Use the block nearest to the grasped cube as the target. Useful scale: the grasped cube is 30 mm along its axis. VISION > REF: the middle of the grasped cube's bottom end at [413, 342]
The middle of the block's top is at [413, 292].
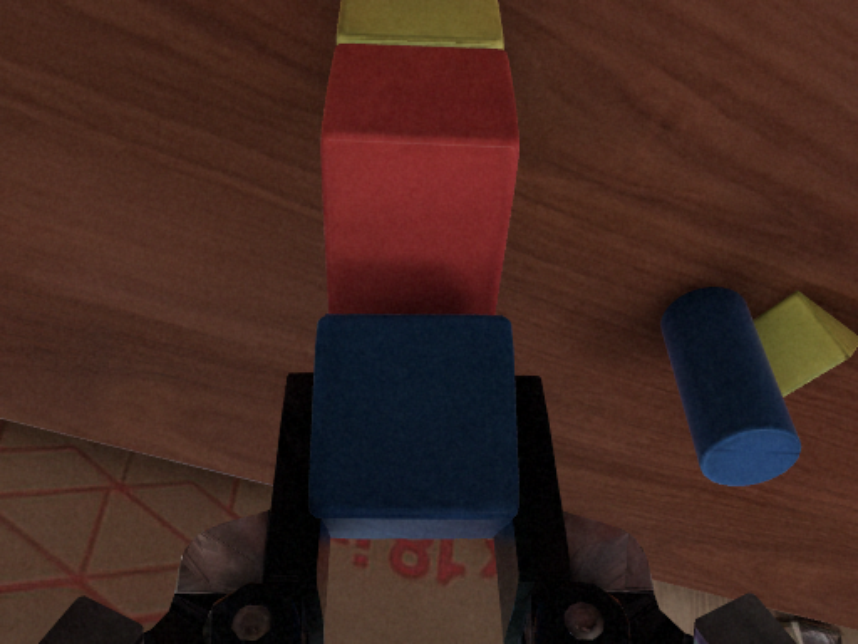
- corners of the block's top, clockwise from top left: [317, 136], [522, 144], [483, 406], [331, 402]
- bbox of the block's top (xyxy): [317, 136, 522, 406]
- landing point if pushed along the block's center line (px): [413, 310]
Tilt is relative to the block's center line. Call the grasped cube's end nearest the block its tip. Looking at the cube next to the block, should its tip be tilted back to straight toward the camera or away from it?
Its tip should be tilted back away from the camera.
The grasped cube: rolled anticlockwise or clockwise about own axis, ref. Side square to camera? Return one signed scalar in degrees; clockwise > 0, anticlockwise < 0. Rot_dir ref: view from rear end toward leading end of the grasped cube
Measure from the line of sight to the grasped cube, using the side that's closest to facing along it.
0
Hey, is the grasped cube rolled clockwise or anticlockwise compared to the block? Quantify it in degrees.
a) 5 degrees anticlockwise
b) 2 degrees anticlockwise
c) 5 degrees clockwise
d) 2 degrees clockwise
b
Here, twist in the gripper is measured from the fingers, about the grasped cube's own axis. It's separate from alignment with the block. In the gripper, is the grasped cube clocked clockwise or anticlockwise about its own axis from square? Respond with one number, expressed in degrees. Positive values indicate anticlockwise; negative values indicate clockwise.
1
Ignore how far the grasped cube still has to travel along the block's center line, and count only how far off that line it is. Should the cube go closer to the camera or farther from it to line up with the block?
Closer
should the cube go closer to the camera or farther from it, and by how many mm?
closer to the camera, 4.3 mm
